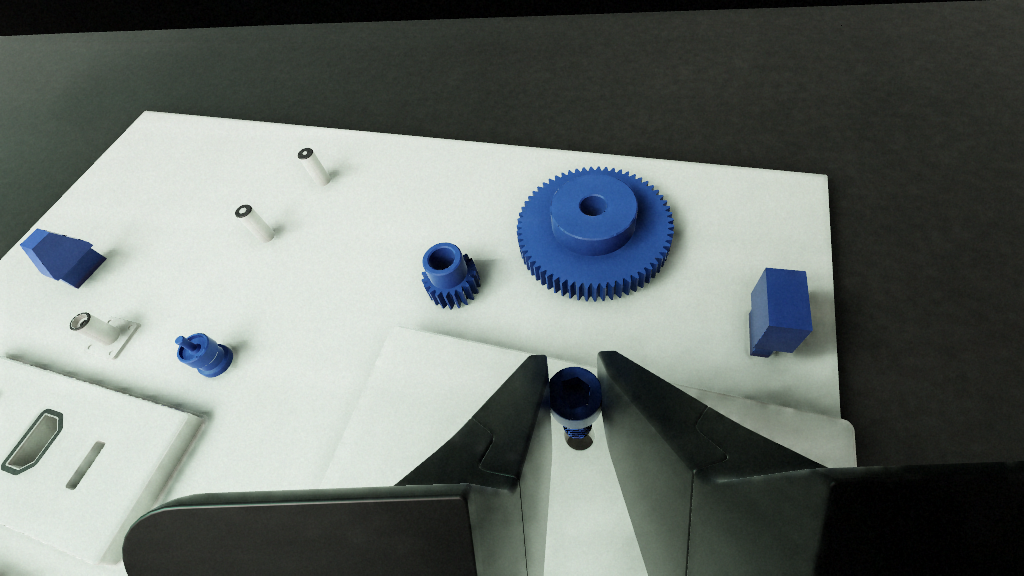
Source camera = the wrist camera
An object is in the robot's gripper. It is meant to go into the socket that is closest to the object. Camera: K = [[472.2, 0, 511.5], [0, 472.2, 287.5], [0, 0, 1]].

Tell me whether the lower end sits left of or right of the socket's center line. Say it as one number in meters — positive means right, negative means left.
0.000
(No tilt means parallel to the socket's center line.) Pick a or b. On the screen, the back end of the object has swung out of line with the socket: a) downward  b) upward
a
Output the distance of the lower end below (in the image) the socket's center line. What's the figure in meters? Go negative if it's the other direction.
+0.002
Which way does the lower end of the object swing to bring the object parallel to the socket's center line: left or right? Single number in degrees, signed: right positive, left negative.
0
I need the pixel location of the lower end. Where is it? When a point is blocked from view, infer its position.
[577, 423]
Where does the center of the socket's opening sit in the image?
[579, 434]
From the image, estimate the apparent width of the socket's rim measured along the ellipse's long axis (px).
30 px
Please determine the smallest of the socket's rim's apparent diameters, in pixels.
29 px
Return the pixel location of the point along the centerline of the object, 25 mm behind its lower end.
[574, 396]
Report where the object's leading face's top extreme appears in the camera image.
[576, 409]
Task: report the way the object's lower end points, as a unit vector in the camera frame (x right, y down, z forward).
[0.14, 0.49, 0.86]
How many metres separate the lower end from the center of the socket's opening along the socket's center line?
Unclear when looking along the axis: roughly 0.009 to 0.025 m. A look from the side would settle it.
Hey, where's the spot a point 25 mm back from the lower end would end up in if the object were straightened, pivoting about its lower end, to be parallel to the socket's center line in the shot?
[575, 393]
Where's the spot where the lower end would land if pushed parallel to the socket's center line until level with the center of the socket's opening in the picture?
[578, 440]
